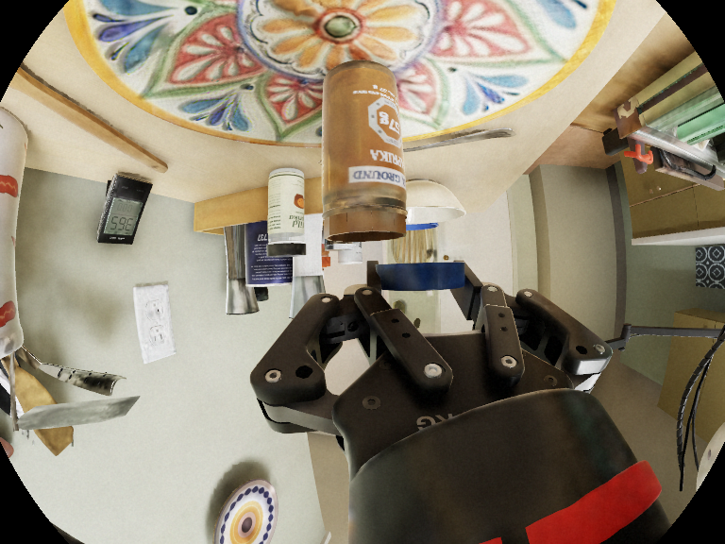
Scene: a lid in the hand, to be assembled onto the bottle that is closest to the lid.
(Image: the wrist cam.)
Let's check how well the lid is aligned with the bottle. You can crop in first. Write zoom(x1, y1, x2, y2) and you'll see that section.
zoom(270, 120, 560, 410)
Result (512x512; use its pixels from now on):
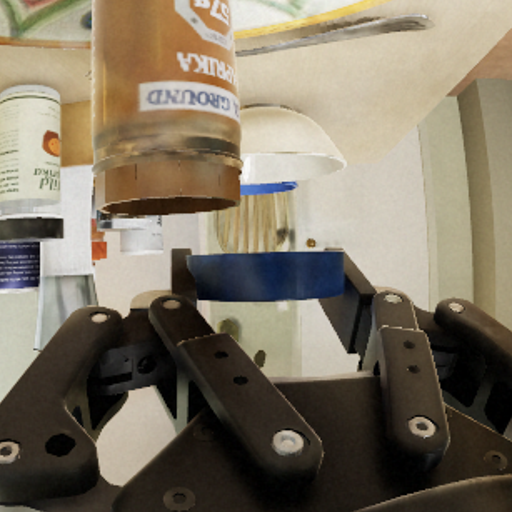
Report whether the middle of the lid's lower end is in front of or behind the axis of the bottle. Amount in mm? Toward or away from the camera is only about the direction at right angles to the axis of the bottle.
Hard to tell from this view: somewhere between 7.0 mm behind and 21.0 mm behind. I'd look again from closer, or from another side.
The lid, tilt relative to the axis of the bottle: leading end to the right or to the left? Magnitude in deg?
0°
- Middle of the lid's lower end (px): (265, 253)
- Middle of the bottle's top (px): (169, 207)
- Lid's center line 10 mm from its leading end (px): (266, 284)
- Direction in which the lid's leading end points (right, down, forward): [-0.03, -1.00, -0.01]
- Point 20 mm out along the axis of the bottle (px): (171, 273)
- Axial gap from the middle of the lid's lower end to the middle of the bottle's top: 14.9 mm
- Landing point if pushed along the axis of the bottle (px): (263, 206)
